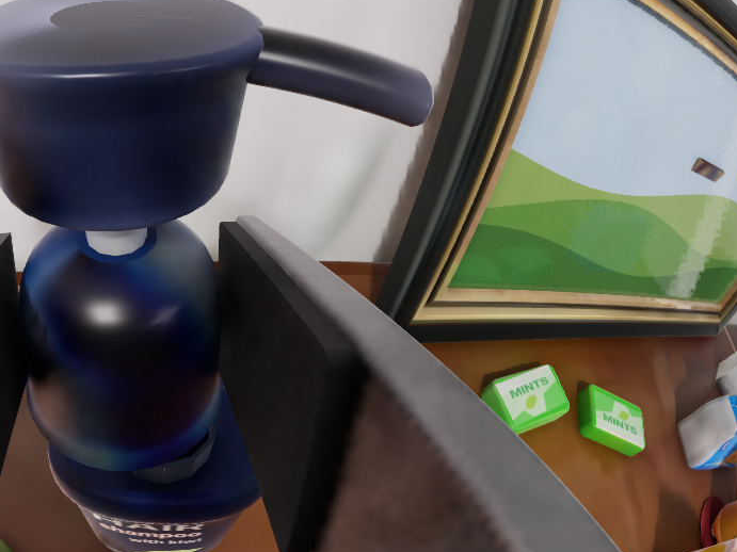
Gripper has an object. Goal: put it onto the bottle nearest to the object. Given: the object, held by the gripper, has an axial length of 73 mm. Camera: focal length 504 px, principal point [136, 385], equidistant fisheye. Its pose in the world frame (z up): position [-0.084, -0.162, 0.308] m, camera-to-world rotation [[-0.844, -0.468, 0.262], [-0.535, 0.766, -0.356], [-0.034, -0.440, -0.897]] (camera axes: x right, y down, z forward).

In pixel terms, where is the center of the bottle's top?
[163, 414]

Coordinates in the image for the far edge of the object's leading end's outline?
[123, 303]

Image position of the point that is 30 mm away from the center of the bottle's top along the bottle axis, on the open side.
[165, 363]

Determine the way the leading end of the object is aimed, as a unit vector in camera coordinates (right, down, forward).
[0.01, 0.52, 0.85]

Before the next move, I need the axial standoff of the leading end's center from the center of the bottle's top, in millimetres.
38.4

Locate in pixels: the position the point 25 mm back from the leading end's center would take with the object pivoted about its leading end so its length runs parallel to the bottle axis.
[115, 310]

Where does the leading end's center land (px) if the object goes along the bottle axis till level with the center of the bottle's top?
[132, 441]

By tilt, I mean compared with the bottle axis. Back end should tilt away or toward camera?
toward

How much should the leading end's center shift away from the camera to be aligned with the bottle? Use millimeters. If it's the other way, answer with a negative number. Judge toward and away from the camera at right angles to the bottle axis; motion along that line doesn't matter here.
+7.8

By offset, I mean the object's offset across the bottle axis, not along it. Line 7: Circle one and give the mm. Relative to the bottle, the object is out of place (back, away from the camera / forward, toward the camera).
Forward, toward the camera, 7.8 mm

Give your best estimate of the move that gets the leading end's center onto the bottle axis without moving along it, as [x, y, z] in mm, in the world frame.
[-3.3, -11.6, 0.0]

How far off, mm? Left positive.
9.2 mm

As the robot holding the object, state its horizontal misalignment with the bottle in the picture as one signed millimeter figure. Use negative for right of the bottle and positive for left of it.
+9.2 mm

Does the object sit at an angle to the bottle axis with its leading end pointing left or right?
Left

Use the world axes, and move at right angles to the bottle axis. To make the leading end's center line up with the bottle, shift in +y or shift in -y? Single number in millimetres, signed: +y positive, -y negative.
-11.6

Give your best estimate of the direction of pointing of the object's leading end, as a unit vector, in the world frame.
[-0.03, 0.09, -1.00]

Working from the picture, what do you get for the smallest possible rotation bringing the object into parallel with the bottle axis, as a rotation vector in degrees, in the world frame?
[-5, -2, 0]
